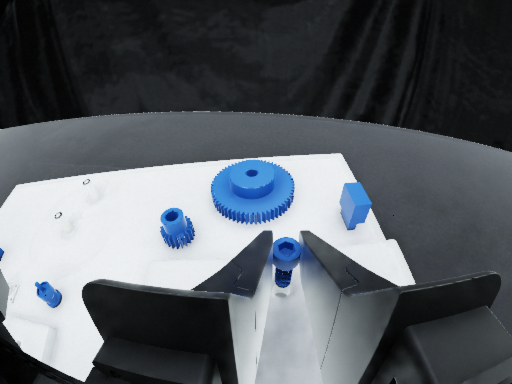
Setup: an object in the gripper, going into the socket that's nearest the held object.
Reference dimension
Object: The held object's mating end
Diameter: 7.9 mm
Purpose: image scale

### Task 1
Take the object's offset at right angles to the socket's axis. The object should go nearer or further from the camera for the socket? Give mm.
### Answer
Nearer, 2.1 mm.
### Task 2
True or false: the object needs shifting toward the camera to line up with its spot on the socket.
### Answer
True
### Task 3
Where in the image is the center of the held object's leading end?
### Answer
[282, 280]
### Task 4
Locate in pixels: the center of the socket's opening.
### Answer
[281, 289]
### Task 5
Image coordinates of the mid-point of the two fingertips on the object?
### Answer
[283, 241]
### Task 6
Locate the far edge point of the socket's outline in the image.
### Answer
[282, 281]
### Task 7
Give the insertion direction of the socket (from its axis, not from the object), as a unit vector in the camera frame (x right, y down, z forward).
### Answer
[0.03, 0.74, 0.68]
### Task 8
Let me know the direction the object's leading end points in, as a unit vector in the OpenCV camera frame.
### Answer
[0.02, 0.75, 0.66]
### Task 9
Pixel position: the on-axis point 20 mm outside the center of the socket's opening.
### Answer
[283, 270]
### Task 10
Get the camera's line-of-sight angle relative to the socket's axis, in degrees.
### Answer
25.6°
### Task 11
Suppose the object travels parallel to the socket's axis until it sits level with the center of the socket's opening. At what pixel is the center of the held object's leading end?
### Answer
[281, 285]
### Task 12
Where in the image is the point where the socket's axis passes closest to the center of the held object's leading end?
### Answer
[282, 284]
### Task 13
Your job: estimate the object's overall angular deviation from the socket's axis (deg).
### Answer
1.3°
